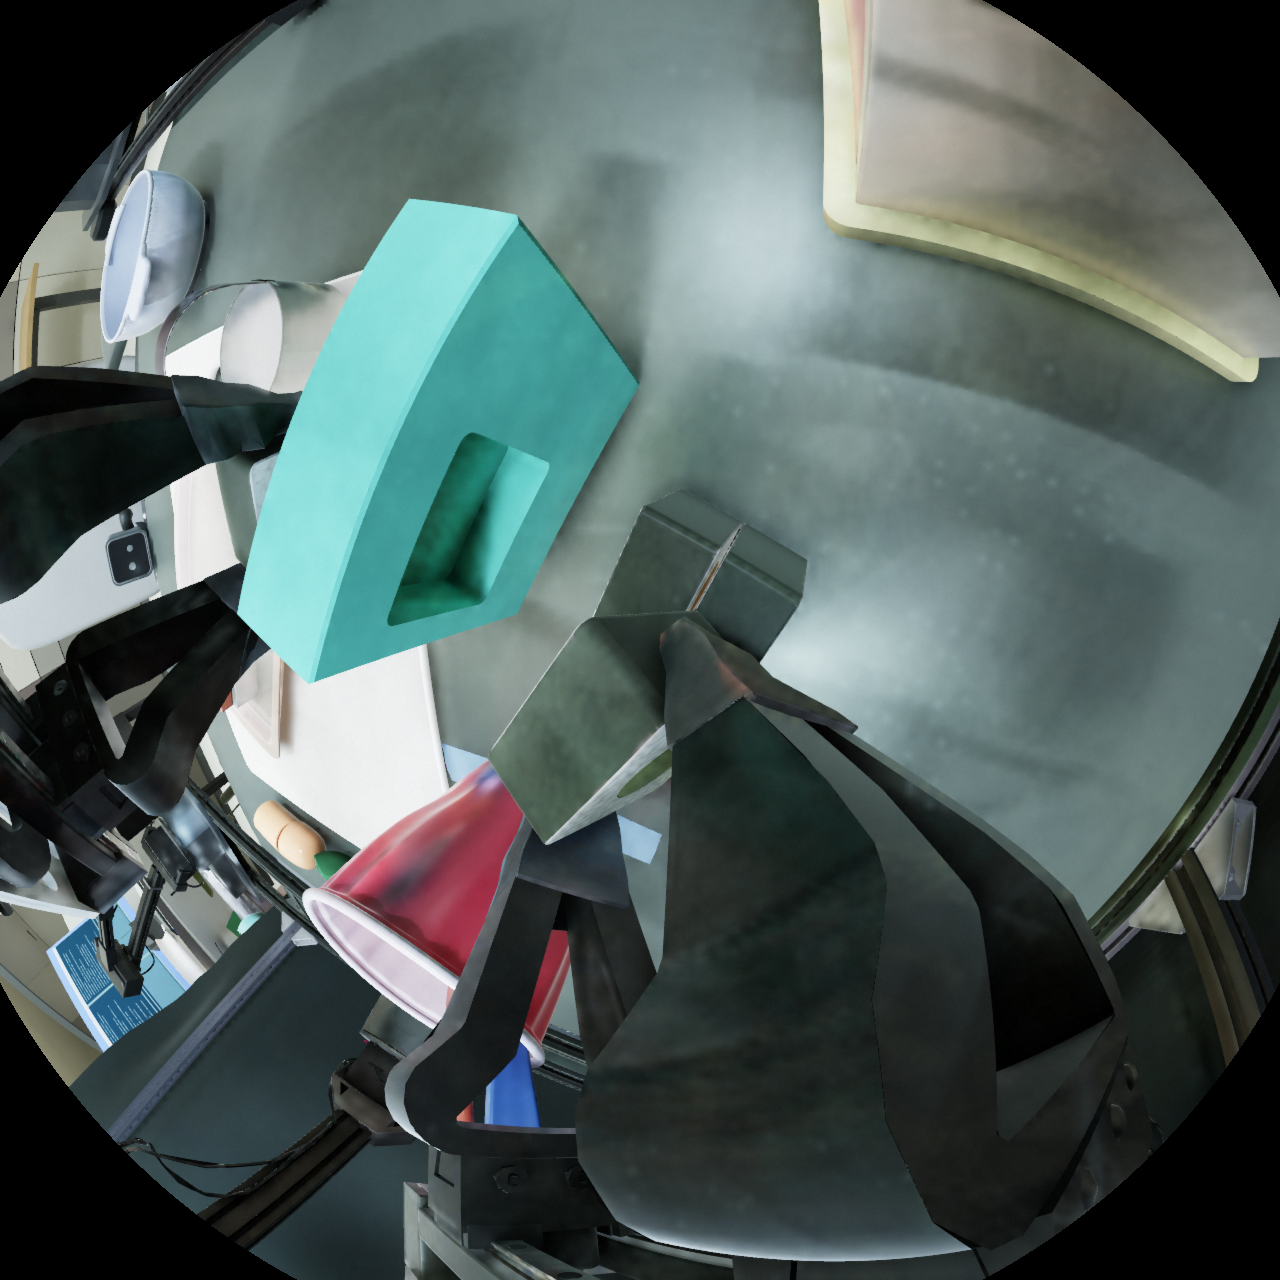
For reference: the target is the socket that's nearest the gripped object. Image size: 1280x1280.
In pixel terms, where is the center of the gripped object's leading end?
(594, 677)

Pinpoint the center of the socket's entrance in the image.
(475, 533)

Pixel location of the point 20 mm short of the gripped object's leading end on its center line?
(658, 760)

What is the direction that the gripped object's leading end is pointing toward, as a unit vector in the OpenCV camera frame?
[-0.60, -0.72, 0.36]

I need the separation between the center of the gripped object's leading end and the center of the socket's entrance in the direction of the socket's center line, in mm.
37.8 mm

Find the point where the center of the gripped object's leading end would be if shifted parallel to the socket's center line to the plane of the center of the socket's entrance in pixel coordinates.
(443, 580)

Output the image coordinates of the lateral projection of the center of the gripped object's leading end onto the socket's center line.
(627, 625)

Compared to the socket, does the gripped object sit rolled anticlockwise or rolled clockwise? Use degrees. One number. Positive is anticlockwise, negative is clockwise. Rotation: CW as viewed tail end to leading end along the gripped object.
9

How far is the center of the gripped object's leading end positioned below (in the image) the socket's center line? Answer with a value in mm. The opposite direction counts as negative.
11.8

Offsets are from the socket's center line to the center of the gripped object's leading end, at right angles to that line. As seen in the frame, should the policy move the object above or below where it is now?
Above

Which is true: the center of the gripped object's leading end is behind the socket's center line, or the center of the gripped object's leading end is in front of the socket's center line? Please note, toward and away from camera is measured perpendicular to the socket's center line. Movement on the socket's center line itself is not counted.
in front

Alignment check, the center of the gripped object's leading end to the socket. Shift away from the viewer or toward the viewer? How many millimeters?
away, 1.4 mm

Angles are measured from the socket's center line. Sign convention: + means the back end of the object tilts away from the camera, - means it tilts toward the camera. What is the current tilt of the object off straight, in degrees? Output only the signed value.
-17

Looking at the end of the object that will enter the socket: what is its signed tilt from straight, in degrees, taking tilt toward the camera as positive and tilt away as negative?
-17°

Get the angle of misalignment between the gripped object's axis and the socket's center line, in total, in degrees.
25°
